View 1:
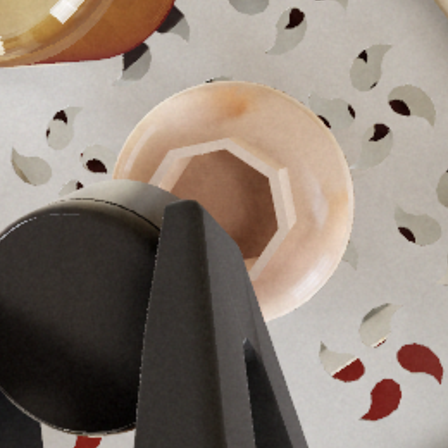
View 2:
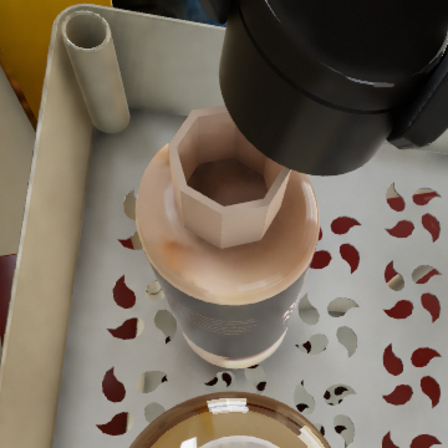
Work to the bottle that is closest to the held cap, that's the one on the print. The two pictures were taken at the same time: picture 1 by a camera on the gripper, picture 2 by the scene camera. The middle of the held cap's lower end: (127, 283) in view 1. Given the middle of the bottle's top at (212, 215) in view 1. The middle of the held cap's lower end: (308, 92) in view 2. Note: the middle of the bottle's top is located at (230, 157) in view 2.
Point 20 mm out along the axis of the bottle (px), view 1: (190, 231)
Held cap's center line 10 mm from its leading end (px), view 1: (98, 306)
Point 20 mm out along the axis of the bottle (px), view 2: (235, 78)
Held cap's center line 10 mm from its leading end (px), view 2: (334, 42)
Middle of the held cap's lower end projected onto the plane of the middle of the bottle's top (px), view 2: (289, 162)
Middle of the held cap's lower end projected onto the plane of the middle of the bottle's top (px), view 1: (156, 261)
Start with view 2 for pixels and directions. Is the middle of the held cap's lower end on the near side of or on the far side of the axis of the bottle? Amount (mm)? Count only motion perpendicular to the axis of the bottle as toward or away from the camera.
1 mm to the far side
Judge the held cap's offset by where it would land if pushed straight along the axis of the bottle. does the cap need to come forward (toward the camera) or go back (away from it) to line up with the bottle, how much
forward, 1 mm
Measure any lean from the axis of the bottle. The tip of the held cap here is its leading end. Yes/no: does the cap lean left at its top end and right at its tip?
no
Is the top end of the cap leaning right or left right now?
Right
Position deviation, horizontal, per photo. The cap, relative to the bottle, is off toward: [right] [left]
Right
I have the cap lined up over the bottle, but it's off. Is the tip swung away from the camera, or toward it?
Toward the camera.
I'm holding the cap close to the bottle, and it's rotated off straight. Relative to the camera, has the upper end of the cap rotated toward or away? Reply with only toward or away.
away
